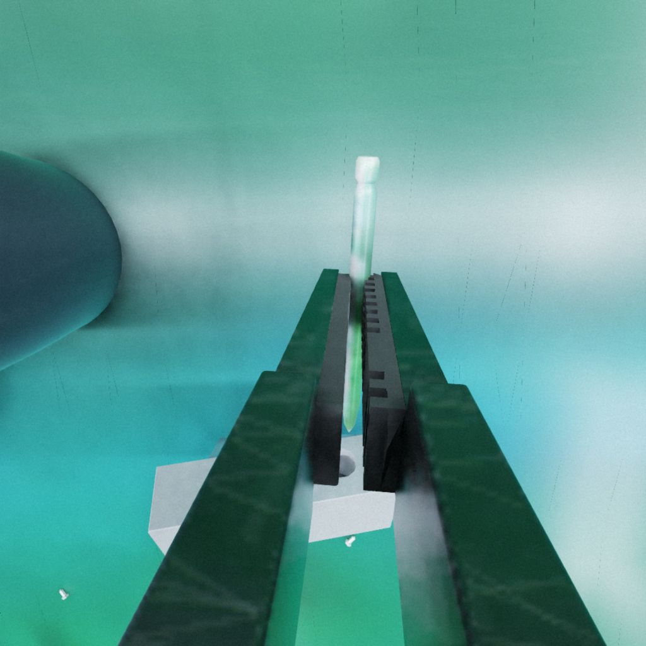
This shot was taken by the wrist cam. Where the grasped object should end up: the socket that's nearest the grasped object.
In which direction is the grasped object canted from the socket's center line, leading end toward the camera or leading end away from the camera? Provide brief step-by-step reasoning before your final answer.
Leading end at (348, 432)
50 mm back along its center line: (361, 254)
If it were straight, that would be at (361, 287)
The difference has a component of 42.3 px away from the camera
At about 2.83 px/mm, that's 42.3 / 2.83 = 14.9 mm
Its back end leans asin(14.9 / 50) = 17° that way, so its leading end points toward the camera
Answer: toward

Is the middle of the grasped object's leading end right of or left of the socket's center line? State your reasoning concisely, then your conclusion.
Leading end at (348, 432), socket at (340, 462)
Gap along the axis ≈ 16.9 mm
Pushed straight in, it lands at (346, 463)
Its miss has a component of 5.4 px right
Scale that way ≈ 3.33 px/mm
Offset = 5.4 / 3.33 = 1.6 mm
Answer: right
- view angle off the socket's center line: 28 degrees
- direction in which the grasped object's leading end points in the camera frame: [-0.03, 0.90, 0.43]
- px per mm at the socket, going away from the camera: 3.1
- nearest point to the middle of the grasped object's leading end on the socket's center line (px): (343, 431)
